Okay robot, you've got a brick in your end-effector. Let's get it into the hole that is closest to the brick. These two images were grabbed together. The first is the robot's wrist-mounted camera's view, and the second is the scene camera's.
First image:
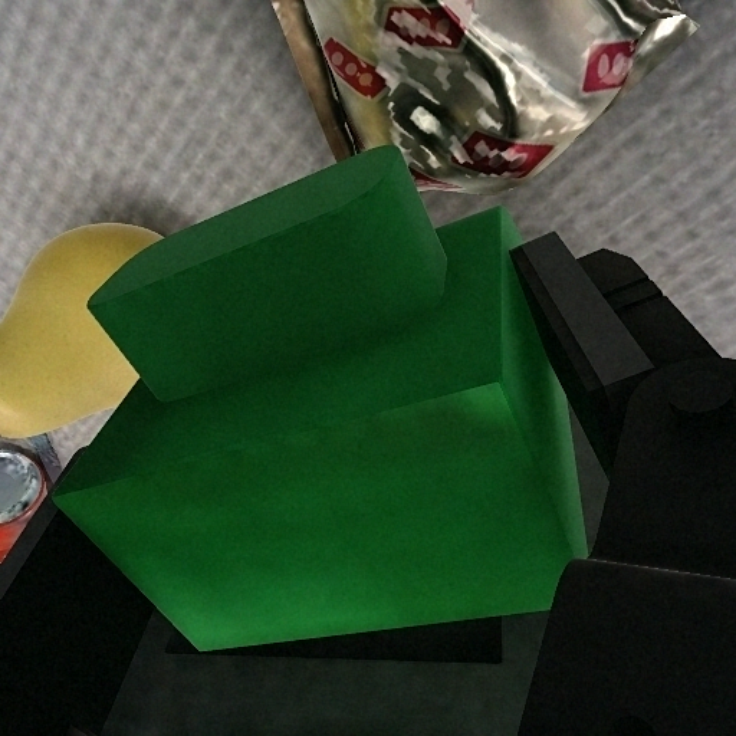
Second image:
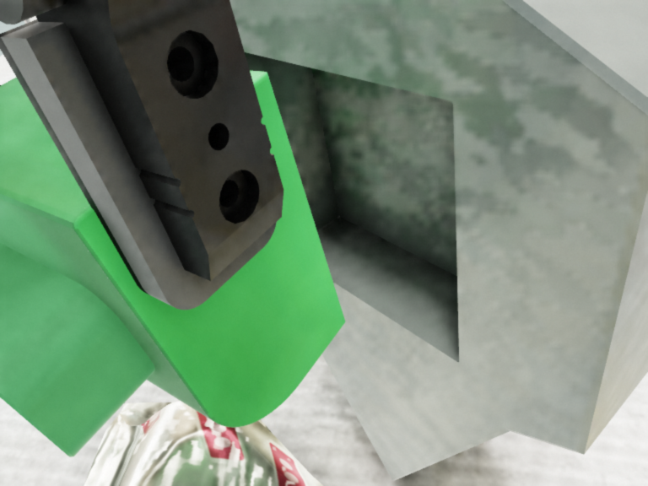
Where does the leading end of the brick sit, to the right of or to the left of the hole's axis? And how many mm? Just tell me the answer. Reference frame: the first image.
11.9 mm right
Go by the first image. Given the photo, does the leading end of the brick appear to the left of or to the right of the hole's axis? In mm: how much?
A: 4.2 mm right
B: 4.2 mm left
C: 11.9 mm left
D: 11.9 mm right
D
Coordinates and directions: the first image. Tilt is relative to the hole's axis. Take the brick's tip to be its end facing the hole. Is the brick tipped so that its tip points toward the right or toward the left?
Its tip points toward the right.
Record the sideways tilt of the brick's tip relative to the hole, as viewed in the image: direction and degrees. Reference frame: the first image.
Right, 10.8°
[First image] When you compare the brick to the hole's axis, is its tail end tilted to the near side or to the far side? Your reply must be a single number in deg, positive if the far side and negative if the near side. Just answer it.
+9.8
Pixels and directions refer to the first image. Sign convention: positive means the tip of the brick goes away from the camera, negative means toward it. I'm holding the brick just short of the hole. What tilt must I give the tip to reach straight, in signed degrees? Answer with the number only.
9.8
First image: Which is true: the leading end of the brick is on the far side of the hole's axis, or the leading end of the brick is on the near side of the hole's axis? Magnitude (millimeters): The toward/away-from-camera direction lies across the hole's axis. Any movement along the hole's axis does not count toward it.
15.9 mm to the near side
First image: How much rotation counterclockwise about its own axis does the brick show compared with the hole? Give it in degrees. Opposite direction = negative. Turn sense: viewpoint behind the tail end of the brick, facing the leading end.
-0.1
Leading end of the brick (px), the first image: (397, 480)
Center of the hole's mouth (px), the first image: (348, 518)
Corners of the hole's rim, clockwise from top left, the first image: (249, 425), (495, 410), (502, 663), (163, 653)
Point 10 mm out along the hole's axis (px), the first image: (337, 490)
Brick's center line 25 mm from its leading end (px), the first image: (336, 375)
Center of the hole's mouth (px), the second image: (341, 201)
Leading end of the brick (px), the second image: (203, 191)
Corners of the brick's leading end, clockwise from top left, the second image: (54, 55), (268, 71), (346, 321), (169, 252)
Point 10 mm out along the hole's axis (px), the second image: (309, 222)
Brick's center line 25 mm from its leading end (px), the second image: (117, 265)
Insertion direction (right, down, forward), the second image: [0.74, -0.50, 0.44]
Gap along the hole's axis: 24.7 mm
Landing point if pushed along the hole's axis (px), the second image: (288, 144)
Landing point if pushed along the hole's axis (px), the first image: (419, 558)
